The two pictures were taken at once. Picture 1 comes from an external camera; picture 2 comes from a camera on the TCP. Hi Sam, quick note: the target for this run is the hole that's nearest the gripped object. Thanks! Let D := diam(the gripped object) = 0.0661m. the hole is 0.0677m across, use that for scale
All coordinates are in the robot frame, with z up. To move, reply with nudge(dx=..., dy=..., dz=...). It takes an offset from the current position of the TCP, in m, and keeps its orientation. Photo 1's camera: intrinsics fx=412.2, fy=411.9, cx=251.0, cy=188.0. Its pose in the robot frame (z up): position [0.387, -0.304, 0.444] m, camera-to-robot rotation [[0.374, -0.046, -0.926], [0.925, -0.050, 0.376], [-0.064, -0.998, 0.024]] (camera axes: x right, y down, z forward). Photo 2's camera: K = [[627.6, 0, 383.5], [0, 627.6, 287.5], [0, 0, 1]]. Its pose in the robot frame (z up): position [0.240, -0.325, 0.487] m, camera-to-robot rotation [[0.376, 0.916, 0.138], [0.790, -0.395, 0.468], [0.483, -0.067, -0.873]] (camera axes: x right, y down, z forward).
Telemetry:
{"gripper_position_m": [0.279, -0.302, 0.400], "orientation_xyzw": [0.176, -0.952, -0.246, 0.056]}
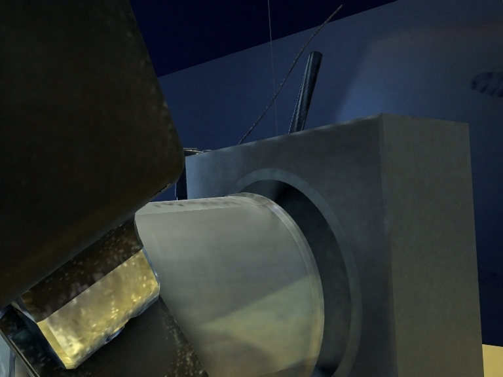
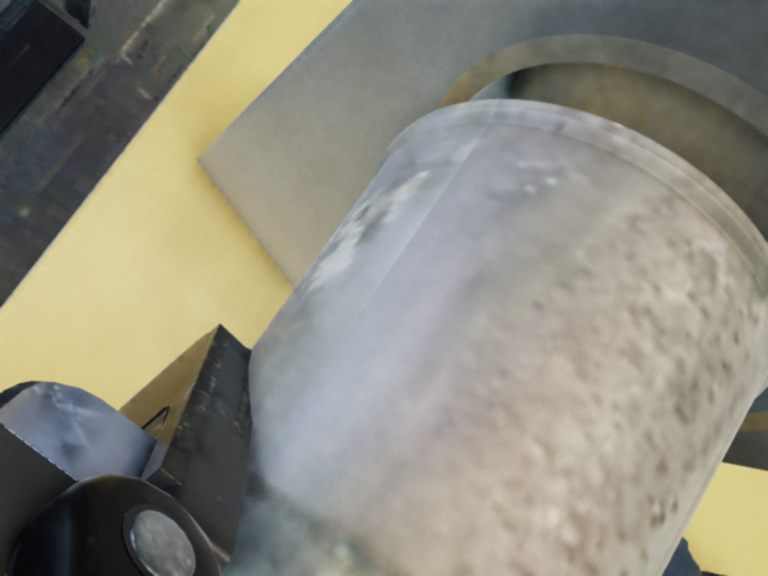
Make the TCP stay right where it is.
nudge(dx=0.000, dy=0.000, dz=0.000)
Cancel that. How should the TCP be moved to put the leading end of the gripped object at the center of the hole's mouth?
nudge(dx=0.001, dy=0.009, dz=0.003)
